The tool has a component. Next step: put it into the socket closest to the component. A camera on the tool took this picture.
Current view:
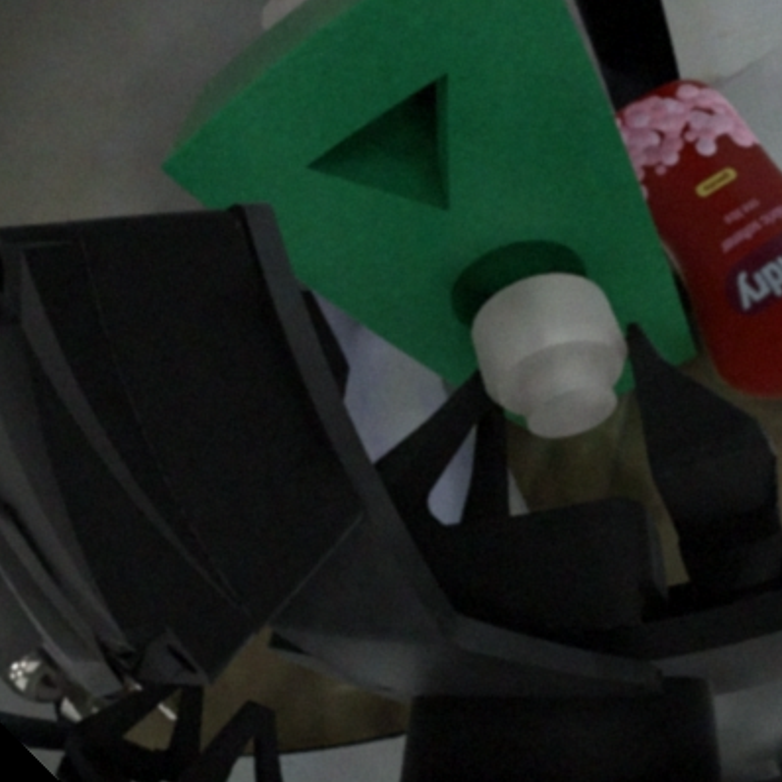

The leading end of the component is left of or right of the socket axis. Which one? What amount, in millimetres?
2.9 mm right
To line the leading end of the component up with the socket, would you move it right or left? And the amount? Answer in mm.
2.9 mm left
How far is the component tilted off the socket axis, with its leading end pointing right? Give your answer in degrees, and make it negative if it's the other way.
2
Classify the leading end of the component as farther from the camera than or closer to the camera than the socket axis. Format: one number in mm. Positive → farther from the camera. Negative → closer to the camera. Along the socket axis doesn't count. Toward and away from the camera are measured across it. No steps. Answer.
5.0
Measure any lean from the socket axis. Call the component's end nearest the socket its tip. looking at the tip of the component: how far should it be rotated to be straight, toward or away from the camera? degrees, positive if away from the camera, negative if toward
-5°
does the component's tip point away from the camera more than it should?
yes
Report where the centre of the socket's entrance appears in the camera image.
(520, 292)
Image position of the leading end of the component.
(542, 326)
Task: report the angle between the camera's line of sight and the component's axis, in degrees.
53
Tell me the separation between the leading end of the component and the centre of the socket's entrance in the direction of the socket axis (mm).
11.9
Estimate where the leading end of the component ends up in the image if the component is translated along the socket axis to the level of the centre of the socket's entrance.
(531, 298)
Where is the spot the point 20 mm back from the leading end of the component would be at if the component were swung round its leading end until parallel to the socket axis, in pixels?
(562, 378)
